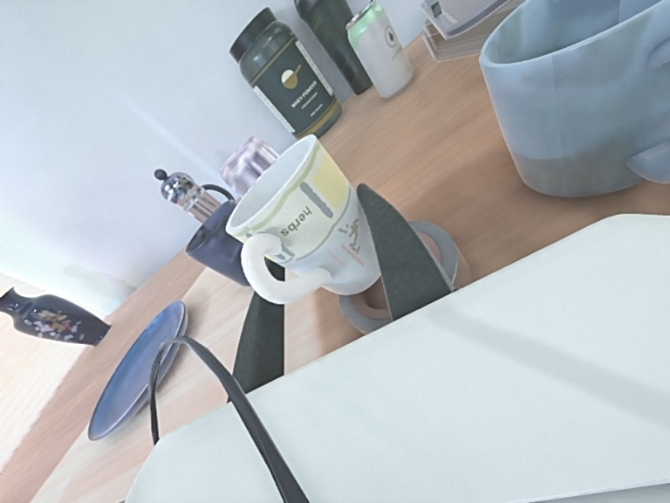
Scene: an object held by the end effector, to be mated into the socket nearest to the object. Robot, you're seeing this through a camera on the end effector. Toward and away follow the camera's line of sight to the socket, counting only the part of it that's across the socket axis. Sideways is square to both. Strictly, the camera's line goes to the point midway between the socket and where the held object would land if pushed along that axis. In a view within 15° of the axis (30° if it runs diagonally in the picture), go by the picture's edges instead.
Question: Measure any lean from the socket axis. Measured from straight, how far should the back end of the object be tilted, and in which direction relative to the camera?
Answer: 2°, toward the camera
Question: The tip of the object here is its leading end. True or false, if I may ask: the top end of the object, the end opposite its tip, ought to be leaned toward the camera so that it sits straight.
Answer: True
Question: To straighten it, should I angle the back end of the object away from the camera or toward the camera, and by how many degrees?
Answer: Toward the camera, 2 degrees
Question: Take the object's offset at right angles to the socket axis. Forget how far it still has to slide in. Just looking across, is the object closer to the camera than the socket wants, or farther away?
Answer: farther away
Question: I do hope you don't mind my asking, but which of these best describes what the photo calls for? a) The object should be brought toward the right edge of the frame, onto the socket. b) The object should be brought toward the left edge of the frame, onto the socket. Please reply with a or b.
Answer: a
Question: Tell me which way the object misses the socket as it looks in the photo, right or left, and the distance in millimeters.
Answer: Left, 13 millimeters
